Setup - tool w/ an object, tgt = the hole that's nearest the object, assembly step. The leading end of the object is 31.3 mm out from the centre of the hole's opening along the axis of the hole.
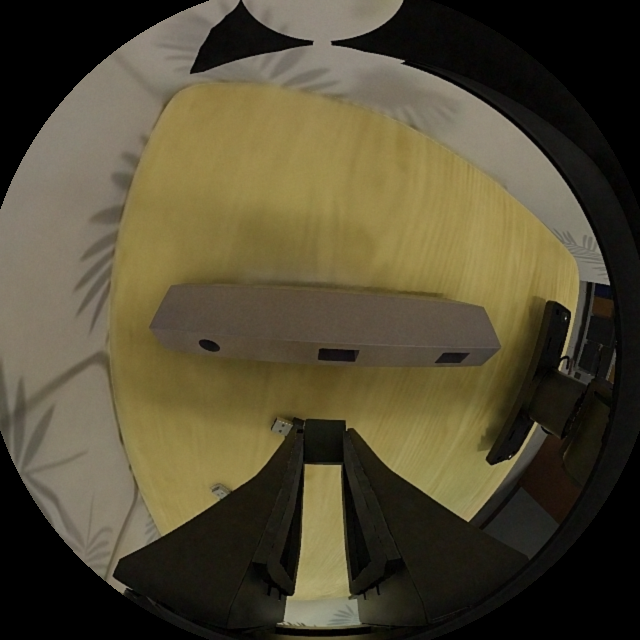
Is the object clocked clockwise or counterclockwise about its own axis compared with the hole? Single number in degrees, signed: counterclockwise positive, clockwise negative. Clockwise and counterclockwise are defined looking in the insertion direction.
-5
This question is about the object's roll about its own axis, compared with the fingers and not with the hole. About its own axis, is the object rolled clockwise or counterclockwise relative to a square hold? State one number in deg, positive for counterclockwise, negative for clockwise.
-9
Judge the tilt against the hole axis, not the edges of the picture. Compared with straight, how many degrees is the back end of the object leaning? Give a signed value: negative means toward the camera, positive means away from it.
-5°
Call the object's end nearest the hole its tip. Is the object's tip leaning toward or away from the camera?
It's leaning away from the camera.
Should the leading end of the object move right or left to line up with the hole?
Right
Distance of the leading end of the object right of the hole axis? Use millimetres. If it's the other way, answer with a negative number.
-6.2
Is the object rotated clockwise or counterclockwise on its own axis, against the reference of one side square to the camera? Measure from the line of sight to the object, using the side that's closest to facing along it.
Clockwise
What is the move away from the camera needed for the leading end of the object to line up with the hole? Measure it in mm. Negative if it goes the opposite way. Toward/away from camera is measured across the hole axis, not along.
-1.1
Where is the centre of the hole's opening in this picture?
[338, 355]
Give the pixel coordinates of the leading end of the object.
[323, 422]
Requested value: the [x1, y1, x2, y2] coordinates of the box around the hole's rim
[317, 348, 359, 361]
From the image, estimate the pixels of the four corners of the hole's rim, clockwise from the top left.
[319, 348], [359, 350], [355, 361], [317, 360]
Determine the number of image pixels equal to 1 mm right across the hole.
2.2
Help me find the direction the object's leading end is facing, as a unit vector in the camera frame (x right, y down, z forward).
[0.01, -0.74, 0.68]
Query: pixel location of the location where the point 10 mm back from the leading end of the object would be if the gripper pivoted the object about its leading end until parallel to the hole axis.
[323, 445]
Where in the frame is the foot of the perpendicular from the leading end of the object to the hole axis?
[338, 421]
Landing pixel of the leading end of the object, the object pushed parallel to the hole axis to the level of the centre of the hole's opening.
[324, 356]
